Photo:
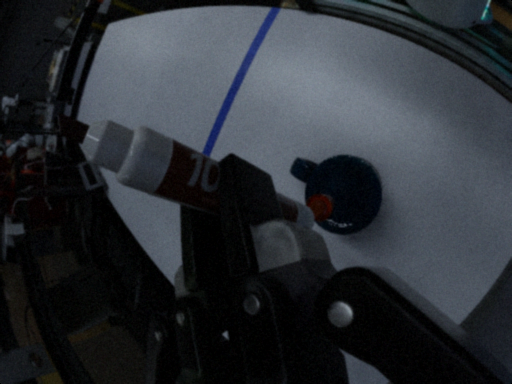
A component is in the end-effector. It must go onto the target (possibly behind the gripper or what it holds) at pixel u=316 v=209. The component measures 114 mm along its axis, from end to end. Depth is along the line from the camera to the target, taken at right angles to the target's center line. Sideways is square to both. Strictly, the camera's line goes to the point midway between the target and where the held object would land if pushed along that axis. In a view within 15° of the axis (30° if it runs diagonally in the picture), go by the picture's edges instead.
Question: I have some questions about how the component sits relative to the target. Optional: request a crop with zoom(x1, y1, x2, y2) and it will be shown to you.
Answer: zoom(240, 170, 340, 270)
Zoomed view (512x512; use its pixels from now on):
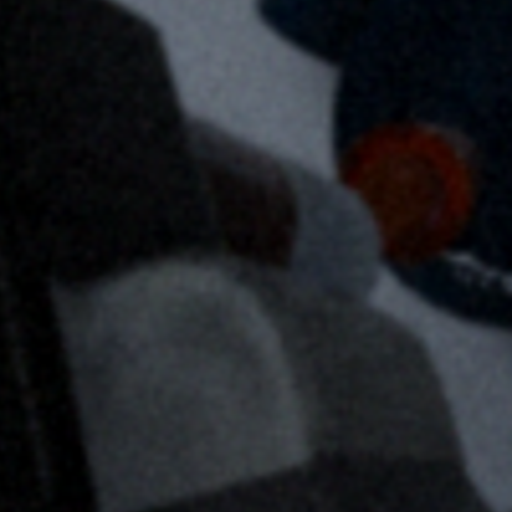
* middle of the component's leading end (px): x=306, y=263
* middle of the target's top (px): x=391, y=200
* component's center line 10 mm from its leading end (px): x=257, y=244
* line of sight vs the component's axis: 31 deg
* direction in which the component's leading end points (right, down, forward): [0.64, 0.29, 0.71]
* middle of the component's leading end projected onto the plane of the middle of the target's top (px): x=374, y=221
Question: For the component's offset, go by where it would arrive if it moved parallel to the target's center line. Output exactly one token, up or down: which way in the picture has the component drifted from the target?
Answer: down
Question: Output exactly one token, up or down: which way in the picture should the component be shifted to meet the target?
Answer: up
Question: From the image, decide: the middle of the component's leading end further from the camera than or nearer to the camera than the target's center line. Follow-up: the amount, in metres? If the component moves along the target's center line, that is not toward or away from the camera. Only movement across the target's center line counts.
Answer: 0.0034 m further
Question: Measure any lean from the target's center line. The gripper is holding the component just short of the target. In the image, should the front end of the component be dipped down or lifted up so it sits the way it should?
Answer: up
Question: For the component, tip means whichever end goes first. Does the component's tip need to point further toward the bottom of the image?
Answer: No
